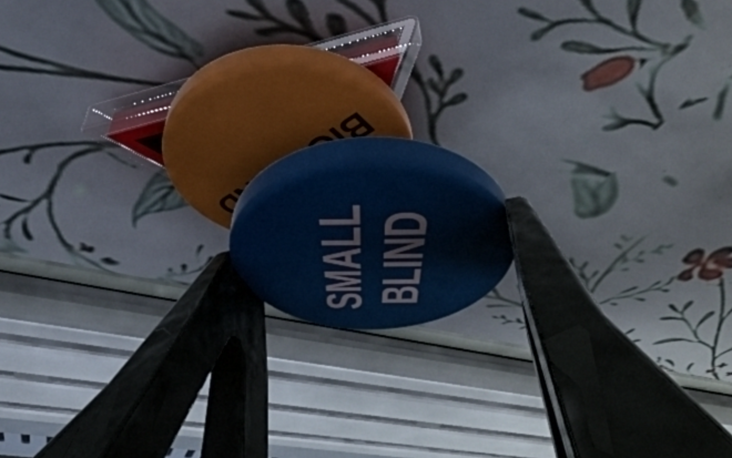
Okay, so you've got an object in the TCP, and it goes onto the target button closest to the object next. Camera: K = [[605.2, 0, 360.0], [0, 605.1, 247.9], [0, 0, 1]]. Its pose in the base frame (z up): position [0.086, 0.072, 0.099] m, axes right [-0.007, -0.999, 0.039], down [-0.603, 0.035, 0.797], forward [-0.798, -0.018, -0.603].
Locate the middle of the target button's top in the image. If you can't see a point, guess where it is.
(290,168)
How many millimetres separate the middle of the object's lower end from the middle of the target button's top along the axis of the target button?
18.3 mm
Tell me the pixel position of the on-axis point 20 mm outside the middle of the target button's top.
(287,249)
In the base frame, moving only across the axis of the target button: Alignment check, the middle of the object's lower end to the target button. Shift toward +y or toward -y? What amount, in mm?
15.1 mm +y
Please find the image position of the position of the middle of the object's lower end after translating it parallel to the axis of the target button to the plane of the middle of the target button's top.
(367,162)
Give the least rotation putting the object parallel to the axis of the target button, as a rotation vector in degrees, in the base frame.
[2, 1, 0]
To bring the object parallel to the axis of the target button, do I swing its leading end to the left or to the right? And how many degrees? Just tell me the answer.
2° left
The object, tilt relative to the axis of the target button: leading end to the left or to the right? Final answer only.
right
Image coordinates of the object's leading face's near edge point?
(380,133)
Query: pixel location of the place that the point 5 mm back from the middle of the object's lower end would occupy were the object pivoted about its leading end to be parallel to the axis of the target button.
(373,258)
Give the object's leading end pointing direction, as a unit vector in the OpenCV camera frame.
[0.00, -0.81, 0.59]
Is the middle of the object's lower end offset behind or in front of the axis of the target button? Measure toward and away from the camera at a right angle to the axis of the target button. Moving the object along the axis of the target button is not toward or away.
in front
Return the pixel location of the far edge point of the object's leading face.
(366,306)
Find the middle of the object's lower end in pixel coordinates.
(371,236)
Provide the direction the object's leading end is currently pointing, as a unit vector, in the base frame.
[0.01, -0.04, -1.00]
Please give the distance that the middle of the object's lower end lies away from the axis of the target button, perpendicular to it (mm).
15.1
